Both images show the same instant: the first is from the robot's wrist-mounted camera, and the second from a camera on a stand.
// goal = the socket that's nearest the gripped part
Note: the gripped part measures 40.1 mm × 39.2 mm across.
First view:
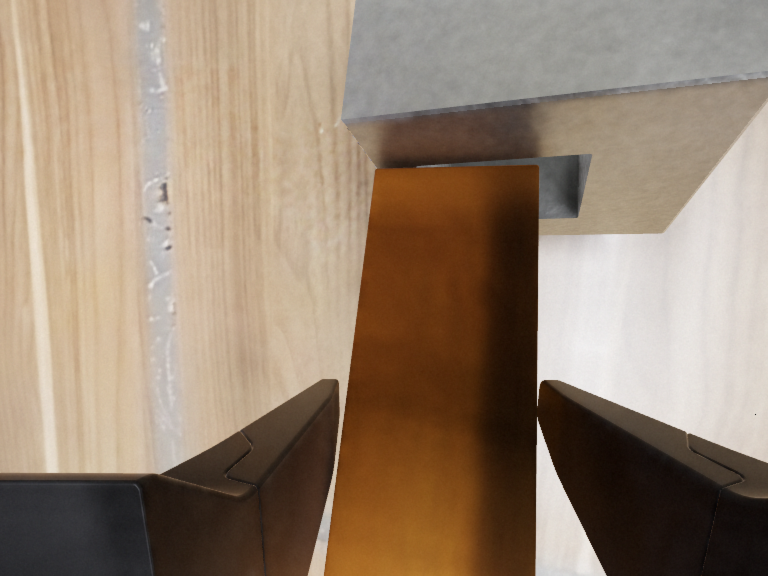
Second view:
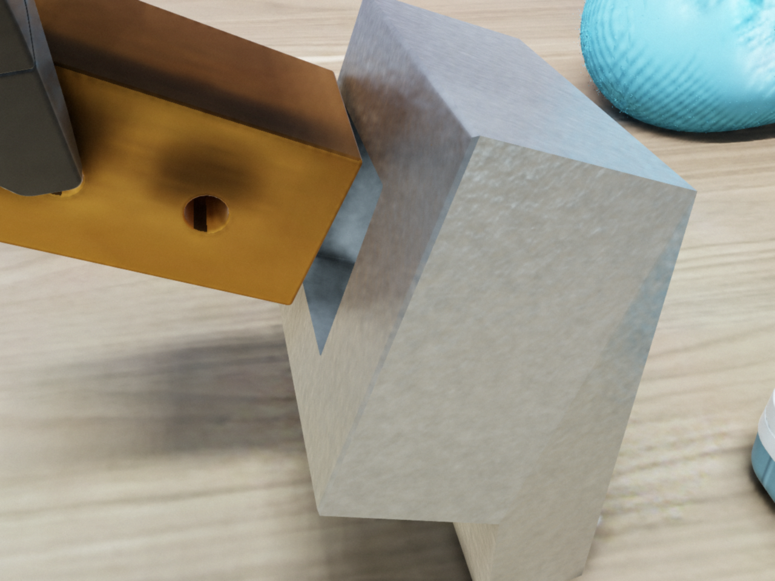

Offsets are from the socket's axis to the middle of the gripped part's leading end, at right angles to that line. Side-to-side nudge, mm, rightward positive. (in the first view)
12.8 mm
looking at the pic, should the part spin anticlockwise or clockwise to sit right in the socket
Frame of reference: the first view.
anticlockwise
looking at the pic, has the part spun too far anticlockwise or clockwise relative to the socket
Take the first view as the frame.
clockwise
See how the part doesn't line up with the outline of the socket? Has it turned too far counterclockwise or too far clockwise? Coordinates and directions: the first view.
clockwise
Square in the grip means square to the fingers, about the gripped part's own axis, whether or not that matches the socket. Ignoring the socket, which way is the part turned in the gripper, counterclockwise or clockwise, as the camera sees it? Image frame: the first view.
It's turned counterclockwise in the gripper.
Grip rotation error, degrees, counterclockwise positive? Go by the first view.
+12°
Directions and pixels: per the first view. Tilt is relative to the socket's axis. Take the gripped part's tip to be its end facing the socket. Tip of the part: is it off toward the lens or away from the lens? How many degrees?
Away from the lens, 5°
